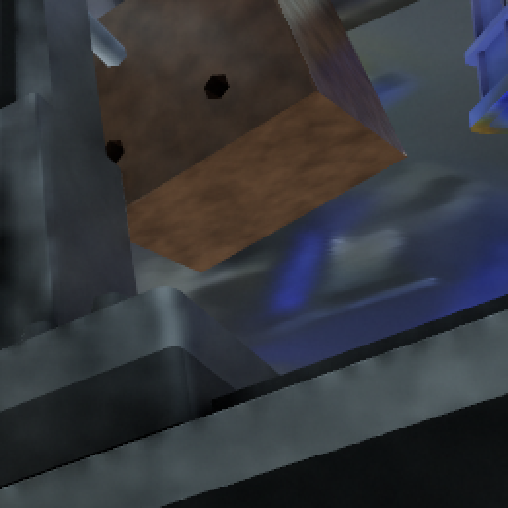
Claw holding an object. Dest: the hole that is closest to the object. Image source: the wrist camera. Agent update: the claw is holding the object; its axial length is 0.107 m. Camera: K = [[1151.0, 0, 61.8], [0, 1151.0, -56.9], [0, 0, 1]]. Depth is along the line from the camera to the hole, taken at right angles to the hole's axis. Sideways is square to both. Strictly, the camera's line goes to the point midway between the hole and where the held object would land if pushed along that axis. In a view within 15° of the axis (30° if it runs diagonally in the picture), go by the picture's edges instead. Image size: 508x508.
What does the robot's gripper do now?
Swing the object's rear end 10 deg down in the image and 6 deg toward the camera, pivoting on its leading end. Move the object 5.0 mm up in the image and 4.9 mm toward the camera. Then push it straight in.
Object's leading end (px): (116,57)
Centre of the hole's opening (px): (216,86)
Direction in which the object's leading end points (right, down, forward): [0.57, 0.60, 0.56]
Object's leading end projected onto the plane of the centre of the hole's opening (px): (184,98)
